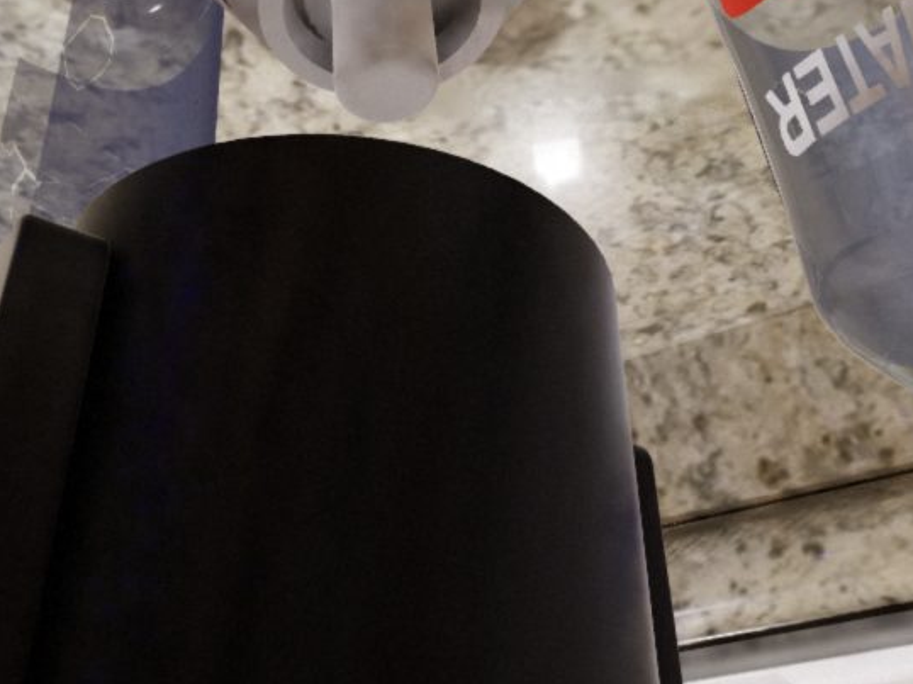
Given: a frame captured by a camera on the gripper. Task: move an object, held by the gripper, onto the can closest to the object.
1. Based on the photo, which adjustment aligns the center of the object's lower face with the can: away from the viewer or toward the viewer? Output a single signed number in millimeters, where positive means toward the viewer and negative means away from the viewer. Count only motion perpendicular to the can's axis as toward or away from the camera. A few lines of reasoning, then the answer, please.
Leading end at (330, 312), can at (387, 91)
Gap along the axis ≈ 31.1 mm
Pushed straight on, it lands at (325, 81)
Its miss has a component of 13.9 px toward the viewer
Scale that way ≈ 6.36 px/mm
Offset = 13.9 / 6.36 = 2.2 mm
Answer: -2.2

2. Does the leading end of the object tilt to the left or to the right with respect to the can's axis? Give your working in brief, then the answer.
Leading end at (330, 312)
30 mm back along its center line: (308, 638)
If it were straight, that would be at (337, 637)
The difference has a component of 28.7 px to the left
At about 12.87 px/mm, that's 28.7 / 12.87 = 2.2 mm
Its back end leans asin(2.2 / 30) = 4° that way, so its leading end points to the right
Answer: right

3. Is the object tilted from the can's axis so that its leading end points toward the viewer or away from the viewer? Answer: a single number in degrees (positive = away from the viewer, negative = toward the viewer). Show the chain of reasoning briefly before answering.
Leading end at (330, 312)
30 mm back along its center line: (308, 638)
If it were straight, that would be at (337, 637)
The difference has a component of 2.5 px away from the viewer
At about 4.16 px/mm, that's 2.5 / 4.16 = 0.6 mm
Its back end leans asin(0.6 / 30) = 1° that way, so its leading end points toward the viewer
Answer: -1
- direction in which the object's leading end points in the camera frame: [0.09, -0.80, 0.59]
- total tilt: 4°
